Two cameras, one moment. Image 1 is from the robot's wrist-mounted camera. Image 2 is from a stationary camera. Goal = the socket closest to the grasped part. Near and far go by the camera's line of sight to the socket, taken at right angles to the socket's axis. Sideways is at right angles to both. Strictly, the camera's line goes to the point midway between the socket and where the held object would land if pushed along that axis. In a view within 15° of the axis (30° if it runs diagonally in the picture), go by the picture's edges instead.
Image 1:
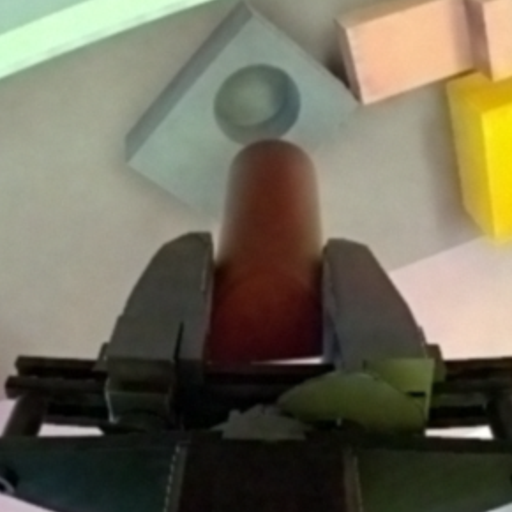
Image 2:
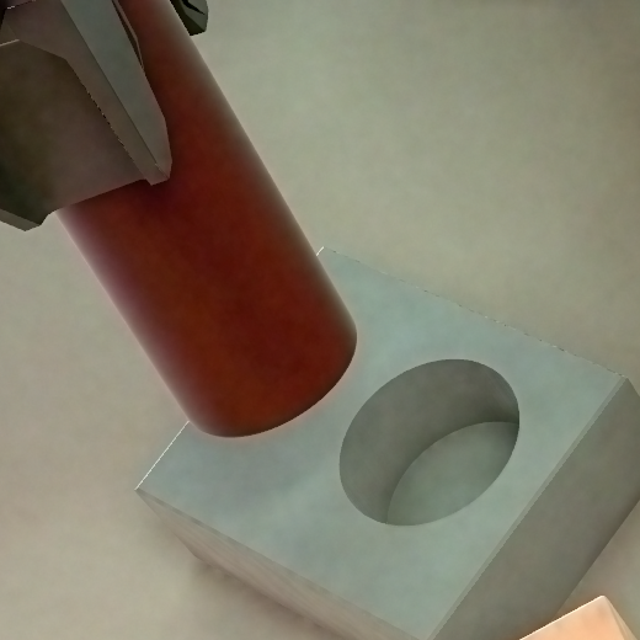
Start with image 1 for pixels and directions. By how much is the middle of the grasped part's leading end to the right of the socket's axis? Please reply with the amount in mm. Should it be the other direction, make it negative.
-5
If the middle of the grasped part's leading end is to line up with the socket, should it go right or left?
right
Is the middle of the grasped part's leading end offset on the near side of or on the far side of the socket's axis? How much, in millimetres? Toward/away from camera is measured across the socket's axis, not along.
far side, 12 mm
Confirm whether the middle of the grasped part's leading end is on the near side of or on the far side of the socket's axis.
far side
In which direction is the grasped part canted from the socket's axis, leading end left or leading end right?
right
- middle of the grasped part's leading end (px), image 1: [272, 178]
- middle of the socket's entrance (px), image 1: [257, 106]
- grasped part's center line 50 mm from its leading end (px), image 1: [269, 283]
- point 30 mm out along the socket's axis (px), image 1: [277, 147]
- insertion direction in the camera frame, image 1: [-0.22, -0.49, 0.85]
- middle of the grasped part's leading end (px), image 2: [271, 371]
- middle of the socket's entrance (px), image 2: [428, 441]
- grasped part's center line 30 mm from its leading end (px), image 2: [172, 208]
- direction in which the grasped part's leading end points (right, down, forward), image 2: [0.42, 0.66, 0.63]
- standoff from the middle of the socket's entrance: 24 mm
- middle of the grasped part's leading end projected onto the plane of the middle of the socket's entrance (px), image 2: [345, 463]
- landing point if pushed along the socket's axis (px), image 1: [256, 143]
